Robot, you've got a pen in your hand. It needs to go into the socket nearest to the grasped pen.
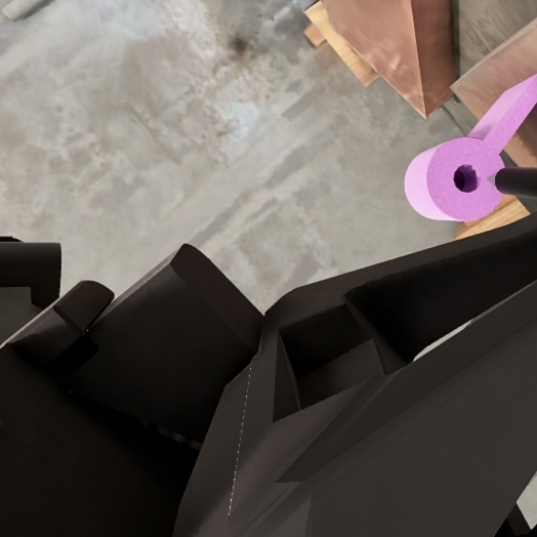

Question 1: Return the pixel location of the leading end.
[487, 179]

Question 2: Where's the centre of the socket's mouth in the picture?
[467, 178]

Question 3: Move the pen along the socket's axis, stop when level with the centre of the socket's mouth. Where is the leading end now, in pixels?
[470, 181]

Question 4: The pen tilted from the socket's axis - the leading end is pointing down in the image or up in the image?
Up

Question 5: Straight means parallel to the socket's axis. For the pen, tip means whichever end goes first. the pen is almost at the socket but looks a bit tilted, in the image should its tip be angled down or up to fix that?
its tip should be angled down.

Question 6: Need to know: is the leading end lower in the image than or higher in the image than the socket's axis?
Lower

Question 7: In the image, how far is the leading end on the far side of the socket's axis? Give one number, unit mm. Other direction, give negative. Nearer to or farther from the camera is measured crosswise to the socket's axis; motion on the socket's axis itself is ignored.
+0.9

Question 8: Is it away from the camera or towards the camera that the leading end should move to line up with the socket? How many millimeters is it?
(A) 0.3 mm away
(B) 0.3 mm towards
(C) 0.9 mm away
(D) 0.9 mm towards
D

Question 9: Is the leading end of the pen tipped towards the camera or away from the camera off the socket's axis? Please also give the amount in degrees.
5° towards
